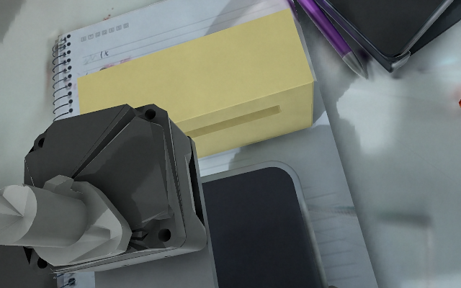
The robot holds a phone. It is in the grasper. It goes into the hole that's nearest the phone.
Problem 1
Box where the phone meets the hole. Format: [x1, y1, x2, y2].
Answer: [70, 48, 310, 288]
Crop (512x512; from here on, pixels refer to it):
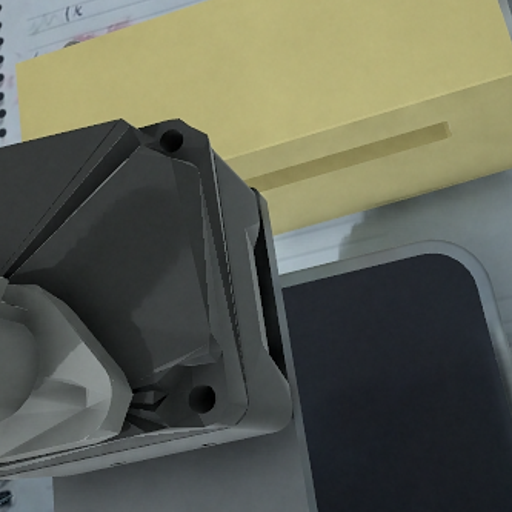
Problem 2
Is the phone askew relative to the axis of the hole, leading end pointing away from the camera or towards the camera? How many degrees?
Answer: towards, 4°
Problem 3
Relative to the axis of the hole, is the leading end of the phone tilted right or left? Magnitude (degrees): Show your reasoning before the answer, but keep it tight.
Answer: Leading end at [330, 265]
50 mm back along its center line: [371, 465]
If it were straight, that would be at [373, 465]
The difference has a component of 1.8 px left
At about 4.18 px/mm, that's 1.8 / 4.18 = 0.4 mm
Its tail end leans asin(0.4 / 50) = 0° that way
So: 0°
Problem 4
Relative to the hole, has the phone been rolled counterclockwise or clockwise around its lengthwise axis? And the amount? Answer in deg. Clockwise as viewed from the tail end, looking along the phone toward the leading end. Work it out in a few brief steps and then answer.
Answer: Across its leading end, its midline runs from [220, 292] to [444, 237]
Matched to the hole, that would run from [221, 292] to [444, 237]
So it's rolled about 1° clockwise
So: clockwise, 1°
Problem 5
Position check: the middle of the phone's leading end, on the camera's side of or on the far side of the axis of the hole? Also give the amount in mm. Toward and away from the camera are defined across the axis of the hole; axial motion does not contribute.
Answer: camera's side, 0.5 mm
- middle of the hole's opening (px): [310, 169]
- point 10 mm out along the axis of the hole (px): [317, 203]
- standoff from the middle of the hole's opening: 27.5 mm
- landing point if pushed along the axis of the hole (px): [308, 169]
